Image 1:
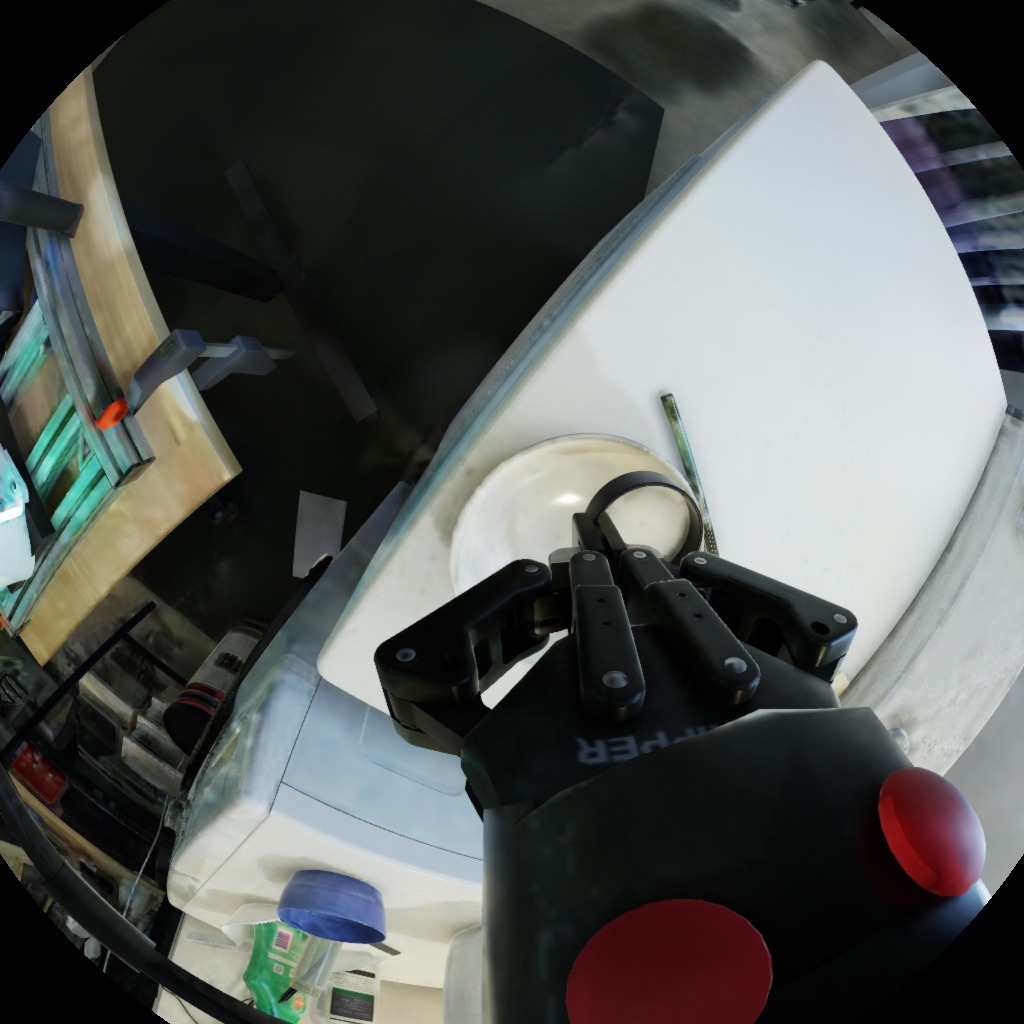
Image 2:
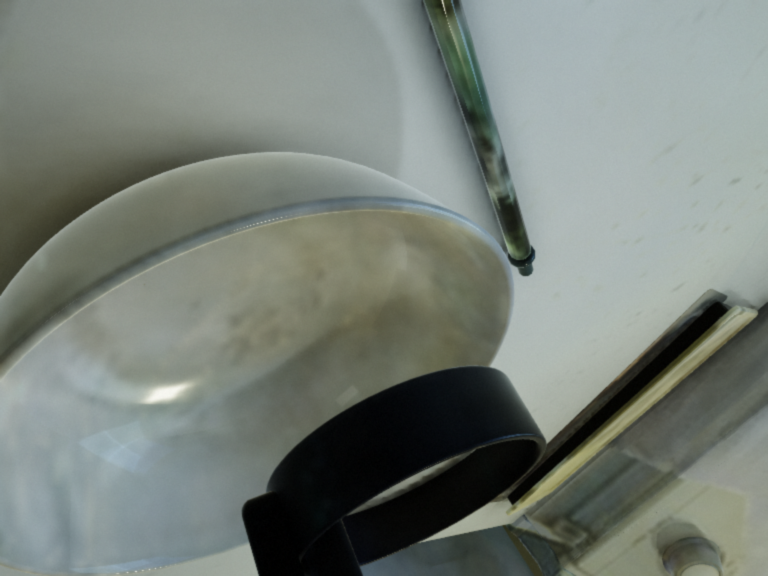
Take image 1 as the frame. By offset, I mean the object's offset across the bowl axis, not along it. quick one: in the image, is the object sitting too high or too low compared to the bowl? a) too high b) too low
a
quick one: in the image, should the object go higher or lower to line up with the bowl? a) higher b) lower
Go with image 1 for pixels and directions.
b
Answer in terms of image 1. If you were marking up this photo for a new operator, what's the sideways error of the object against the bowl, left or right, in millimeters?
Right, 14 mm
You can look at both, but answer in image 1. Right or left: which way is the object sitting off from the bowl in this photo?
right
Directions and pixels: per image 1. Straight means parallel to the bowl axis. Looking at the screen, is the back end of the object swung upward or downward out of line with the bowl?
downward
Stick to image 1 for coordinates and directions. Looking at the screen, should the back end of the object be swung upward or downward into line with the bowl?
upward
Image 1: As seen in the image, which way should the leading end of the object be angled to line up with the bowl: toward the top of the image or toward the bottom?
bottom
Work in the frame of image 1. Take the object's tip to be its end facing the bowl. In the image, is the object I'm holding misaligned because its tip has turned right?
Yes
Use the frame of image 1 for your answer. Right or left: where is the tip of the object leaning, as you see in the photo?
right
